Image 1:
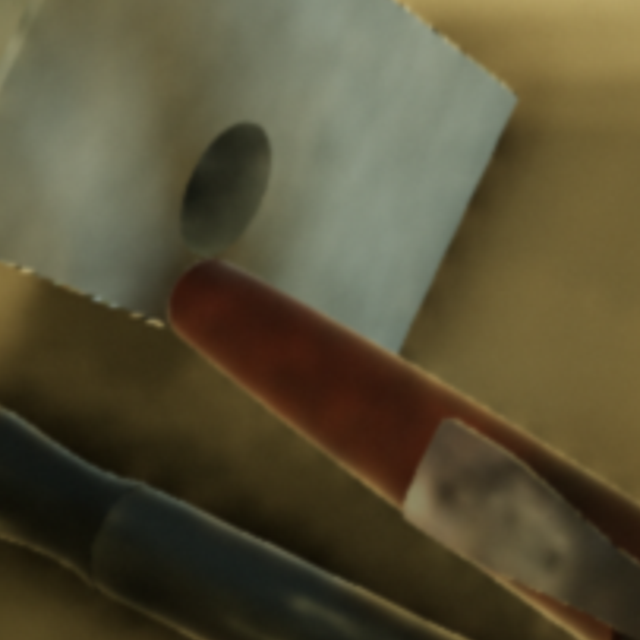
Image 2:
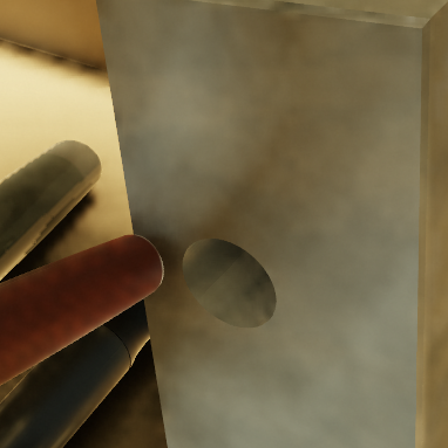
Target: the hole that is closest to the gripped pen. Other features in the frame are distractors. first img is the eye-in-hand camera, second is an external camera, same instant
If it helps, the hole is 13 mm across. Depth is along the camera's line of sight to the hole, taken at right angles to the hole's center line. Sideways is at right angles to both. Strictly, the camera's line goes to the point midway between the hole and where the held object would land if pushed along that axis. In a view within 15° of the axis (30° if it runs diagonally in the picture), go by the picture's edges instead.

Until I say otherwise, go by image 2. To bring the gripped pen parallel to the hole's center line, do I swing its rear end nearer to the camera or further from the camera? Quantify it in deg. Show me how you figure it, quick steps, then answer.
Leading end at [141, 262]
10 mm back along its center line: [86, 290]
If it were straight, that would be at [93, 308]
The difference has a component of 5.9 px nearer to the camera
At about 4.96 px/mm, that's 5.9 / 4.96 = 1.2 mm
Its rear end leans asin(1.2 / 10) = 7° that way, so its leading end points further from the camera
Answer: further, 7°
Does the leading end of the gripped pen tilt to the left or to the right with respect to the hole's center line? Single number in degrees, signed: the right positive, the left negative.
12
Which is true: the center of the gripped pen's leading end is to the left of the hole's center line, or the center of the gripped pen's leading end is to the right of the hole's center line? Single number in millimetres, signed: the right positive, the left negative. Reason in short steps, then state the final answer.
Leading end at [141, 262], hole at [228, 283]
Gap along the axis ≈ 3.9 mm
Pushed straight in, it lands at [159, 245]
Its miss has a component of 75.8 px to the left
Scale that way ≈ 8.2 px/mm
Offset = 75.8 / 8.2 = 9.2 mm
Answer: -9.2
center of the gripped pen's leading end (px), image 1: [199, 295]
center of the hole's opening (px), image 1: [226, 189]
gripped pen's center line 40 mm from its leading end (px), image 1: [514, 506]
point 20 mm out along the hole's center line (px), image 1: [406, 273]
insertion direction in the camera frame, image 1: [-0.78, -0.35, 0.52]
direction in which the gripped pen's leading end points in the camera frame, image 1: [-0.62, -0.35, 0.70]
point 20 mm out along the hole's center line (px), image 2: [133, 383]
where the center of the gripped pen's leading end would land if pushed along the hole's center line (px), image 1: [165, 279]
